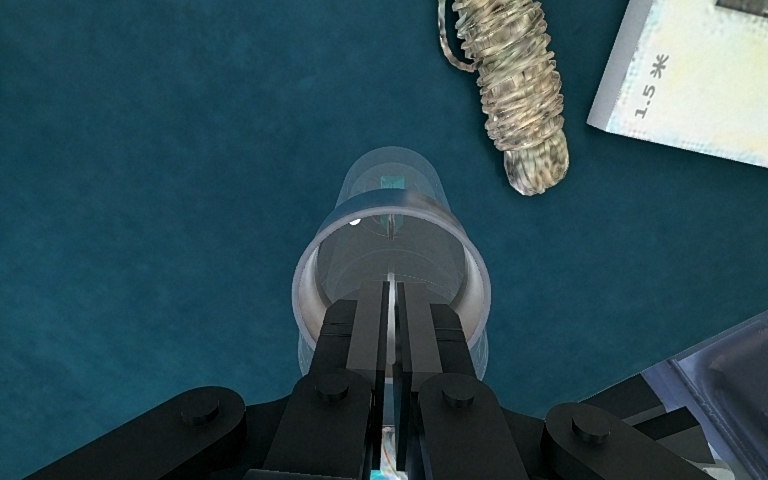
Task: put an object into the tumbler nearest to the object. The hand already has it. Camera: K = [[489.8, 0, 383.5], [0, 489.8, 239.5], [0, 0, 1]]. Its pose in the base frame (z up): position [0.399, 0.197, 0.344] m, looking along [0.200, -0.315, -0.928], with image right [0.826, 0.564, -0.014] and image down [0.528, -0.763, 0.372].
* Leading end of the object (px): (391, 266)
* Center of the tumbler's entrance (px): (392, 358)
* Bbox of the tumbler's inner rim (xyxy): [308, 283, 477, 425]
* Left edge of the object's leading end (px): (310, 266)
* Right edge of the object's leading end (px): (472, 265)
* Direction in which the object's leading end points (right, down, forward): [0.01, -0.37, 0.93]
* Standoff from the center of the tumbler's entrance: 1 mm
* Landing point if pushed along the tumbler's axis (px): (391, 264)
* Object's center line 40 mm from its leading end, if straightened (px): (391, 343)
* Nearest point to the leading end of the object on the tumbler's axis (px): (392, 361)

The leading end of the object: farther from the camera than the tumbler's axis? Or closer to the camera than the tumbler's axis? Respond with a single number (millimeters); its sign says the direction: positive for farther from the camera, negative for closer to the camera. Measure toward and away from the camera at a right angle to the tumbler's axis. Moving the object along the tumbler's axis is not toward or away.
-33

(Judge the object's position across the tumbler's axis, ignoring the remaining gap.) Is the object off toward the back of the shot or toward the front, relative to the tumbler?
Toward the front

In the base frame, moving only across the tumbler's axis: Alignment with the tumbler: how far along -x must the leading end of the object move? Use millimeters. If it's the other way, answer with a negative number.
-20

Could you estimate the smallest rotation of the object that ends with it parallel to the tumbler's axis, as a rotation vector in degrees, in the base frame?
[0, 0, 0]

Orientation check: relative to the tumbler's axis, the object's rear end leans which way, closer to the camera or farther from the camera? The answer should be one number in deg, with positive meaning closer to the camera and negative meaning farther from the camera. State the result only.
0

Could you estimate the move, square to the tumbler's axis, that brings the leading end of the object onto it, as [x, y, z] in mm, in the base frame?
[19.5, -27.2, 0.0]

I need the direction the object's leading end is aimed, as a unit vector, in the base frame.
[0.00, 0.00, -1.00]
